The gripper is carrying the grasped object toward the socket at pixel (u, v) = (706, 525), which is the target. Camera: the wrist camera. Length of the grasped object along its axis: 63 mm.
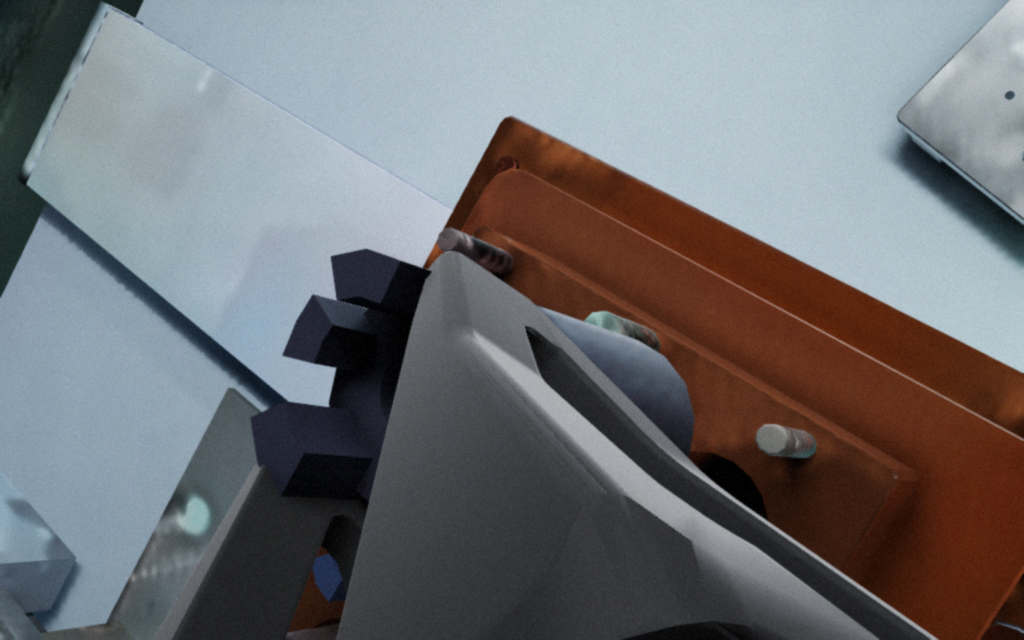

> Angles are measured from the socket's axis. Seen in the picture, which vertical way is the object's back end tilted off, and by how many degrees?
Up, 2°
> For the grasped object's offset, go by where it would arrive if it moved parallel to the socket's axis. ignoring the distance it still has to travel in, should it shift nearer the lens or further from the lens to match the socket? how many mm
further from the lens, 2.9 mm
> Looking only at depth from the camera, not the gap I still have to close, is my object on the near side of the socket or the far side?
It's on the near side.
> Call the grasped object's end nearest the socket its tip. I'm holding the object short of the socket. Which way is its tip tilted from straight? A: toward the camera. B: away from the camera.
A
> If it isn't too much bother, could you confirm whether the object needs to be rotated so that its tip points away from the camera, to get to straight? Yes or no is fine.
Yes
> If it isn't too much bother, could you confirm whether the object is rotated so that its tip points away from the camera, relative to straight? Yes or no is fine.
No
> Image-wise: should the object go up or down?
Down
